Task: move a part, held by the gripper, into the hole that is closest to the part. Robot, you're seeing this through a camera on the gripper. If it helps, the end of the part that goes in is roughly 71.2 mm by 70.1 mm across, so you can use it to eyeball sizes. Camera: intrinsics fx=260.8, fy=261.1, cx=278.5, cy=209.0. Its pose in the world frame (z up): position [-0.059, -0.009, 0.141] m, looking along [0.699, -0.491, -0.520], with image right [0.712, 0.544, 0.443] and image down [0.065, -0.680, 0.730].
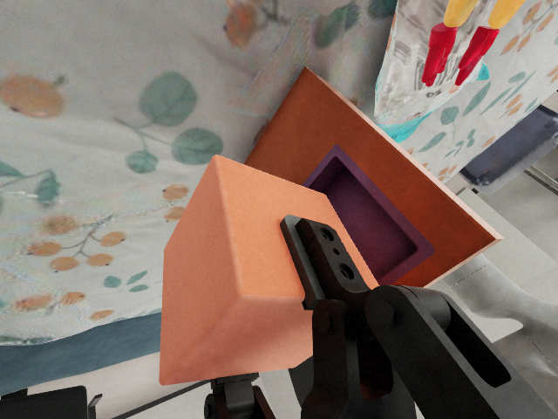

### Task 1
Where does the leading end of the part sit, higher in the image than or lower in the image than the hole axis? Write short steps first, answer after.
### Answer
Leading end at (311, 277), hole at (329, 237)
Gap along the axis ≈ 17.6 mm
Pushed straight in, it lands at (329, 274)
Its miss has a component of 36.3 px toward the bottom of the picture
Scale that way ≈ 1.64 px/mm
Offset = 36.3 / 1.64 = 22.1 mm
Answer: Lower

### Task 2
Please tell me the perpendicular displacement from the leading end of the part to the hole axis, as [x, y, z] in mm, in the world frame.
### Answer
[0.0, 14.6, -17.1]

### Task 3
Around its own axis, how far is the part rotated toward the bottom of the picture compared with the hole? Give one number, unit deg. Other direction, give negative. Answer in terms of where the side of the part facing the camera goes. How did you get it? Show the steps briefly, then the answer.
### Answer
Across its leading end, its midline runs from (293, 232) to (336, 339)
Matched to the hole, that would run from (293, 231) to (336, 340)
So it's rolled about 0°
Answer: 0

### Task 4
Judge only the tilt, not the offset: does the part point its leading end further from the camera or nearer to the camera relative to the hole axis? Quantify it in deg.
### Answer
7° nearer

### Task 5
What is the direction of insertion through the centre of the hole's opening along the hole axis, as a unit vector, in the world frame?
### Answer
[1.00, 0.00, 0.00]

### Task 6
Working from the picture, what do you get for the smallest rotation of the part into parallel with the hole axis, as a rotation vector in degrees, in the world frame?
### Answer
[0, 13, 0]

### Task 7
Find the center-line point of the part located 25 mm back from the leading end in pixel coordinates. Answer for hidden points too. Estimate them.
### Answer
(276, 273)
